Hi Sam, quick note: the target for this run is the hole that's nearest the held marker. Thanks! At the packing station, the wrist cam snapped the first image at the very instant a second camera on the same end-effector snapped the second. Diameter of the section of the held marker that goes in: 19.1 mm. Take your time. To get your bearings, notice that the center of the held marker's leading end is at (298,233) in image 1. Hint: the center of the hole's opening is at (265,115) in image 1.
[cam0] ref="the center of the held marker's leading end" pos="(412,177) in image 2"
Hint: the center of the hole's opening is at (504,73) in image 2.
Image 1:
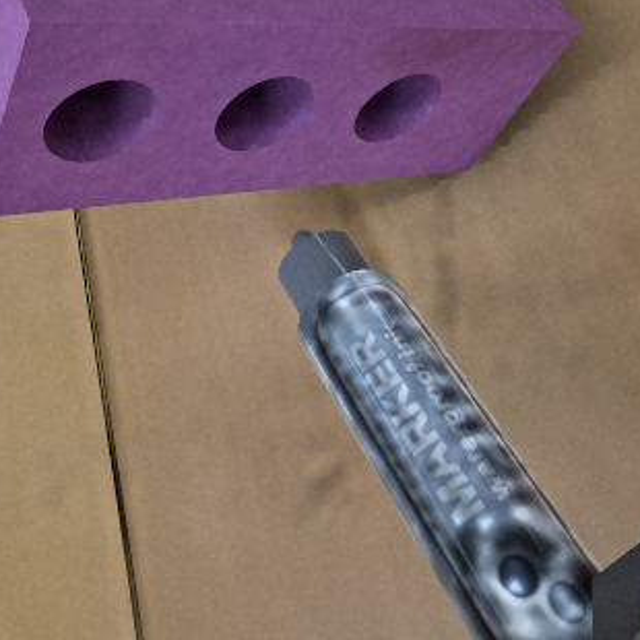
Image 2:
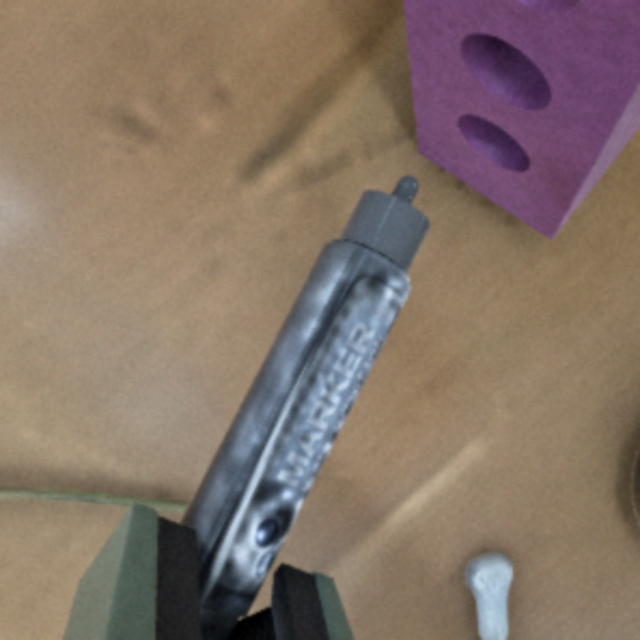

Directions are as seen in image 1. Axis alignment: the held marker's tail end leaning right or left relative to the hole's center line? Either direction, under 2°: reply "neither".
Right

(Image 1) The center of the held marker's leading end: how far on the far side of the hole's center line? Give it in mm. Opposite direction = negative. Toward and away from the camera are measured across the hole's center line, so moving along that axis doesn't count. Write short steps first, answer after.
Image 1: leading end at (298,233), hole at (265,115)
Image 2: leading end at (412,177), hole at (504,73)
Let g be the gap along the axis, d the offset away from image 1's camera, and s the offset to the right in image 1
s ≈ -5.2 mm
In image 1 it looks 21.4 mm out along the axis: 0.83 g + 0.56 d + 0.01 s = 21.4
In image 2 it looks -2.2 mm across the axis (right is positive): -0.59 d + 0.81 s = -2.2
Solving: g = 28.1 mm, d = -3.4 mm
=> -3.4

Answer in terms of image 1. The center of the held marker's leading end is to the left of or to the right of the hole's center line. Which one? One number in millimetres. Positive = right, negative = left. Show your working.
Leading end at (298,233), hole at (265,115)
Gap along the axis ≈ 28.0 mm
Pushed straight in, it lands at (237,119)
Its miss has a component of 26.6 px left
Scale that way ≈ 5.15 px/mm
Offset = 26.6 / 5.15 = 5.2 mm
=> -5.2

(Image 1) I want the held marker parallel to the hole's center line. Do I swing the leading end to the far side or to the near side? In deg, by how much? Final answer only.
Near side, 11°

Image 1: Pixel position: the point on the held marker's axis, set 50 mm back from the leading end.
(443,460)

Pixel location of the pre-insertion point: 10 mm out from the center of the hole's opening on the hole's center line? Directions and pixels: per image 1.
(286,153)

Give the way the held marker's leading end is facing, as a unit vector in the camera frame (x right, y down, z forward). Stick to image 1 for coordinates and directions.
[-0.43, -0.64, 0.64]

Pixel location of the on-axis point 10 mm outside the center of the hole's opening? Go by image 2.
(473,115)

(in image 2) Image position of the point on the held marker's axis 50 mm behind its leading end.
(294,408)

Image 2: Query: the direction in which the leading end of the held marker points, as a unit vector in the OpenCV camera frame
[0.45, -0.89, 0.03]

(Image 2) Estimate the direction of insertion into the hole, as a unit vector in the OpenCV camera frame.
[0.60, -0.80, -0.09]

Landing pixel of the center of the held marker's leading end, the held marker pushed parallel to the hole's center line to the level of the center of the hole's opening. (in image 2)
(503,55)

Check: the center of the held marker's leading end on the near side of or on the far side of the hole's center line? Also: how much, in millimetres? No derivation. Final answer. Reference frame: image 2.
Near side, 5.7 mm
